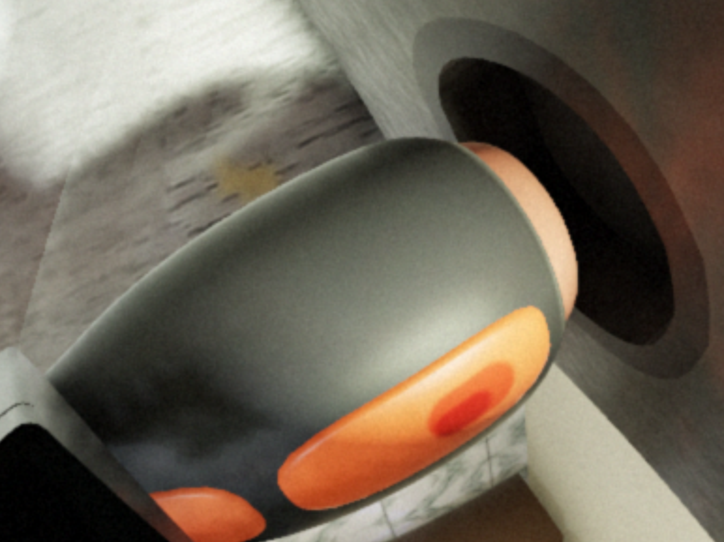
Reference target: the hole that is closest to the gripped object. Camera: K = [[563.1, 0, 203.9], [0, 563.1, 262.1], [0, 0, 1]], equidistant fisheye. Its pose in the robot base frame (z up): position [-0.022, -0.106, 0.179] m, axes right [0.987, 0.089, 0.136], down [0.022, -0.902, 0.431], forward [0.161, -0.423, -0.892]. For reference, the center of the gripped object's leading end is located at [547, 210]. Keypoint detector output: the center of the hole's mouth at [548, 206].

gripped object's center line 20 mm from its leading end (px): [383, 313]
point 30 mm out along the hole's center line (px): [310, 389]
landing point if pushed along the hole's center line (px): [547, 210]
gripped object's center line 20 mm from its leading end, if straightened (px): [395, 332]

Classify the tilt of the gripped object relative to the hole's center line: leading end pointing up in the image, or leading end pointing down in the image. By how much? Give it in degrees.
6° down

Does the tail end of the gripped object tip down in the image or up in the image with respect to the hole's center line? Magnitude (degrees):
6° up

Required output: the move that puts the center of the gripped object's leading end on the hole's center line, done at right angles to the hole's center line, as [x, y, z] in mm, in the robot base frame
[-0.5, 0.5, 0.3]

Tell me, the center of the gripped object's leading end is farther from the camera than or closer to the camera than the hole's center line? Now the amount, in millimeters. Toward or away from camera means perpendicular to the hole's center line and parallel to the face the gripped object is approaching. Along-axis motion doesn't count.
0.7 mm farther
